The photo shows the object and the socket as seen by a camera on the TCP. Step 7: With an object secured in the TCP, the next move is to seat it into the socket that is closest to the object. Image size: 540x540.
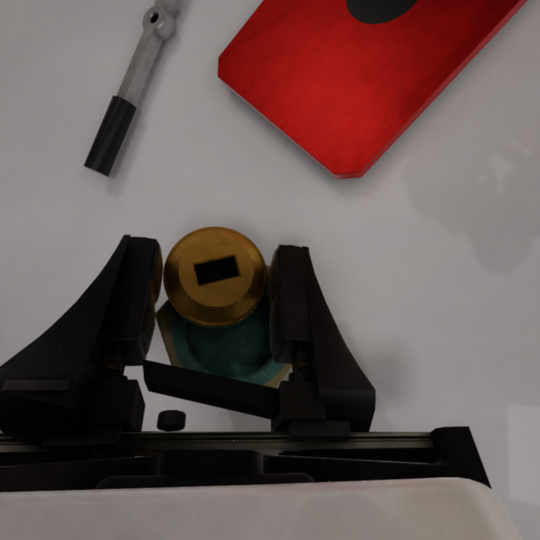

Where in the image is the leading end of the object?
(216, 279)

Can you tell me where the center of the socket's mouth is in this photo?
(235, 327)

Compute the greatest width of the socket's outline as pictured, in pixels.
102 px

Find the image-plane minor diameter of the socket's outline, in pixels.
100 px

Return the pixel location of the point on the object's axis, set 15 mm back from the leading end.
(216, 271)

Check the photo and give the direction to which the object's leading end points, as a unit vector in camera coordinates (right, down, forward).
[-0.16, 0.25, 0.96]

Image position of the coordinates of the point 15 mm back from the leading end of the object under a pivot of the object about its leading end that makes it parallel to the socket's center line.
(216, 274)

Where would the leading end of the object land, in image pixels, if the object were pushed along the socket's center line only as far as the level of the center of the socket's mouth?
(215, 280)

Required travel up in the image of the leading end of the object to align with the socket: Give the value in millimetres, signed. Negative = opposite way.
-21.0

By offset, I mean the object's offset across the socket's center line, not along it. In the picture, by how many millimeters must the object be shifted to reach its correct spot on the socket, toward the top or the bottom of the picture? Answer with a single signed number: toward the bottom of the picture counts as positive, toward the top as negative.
+21.0 mm

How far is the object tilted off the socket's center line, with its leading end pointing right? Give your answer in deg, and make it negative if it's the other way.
0

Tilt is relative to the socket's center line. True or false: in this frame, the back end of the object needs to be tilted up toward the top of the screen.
False

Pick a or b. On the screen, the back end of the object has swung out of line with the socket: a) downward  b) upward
b
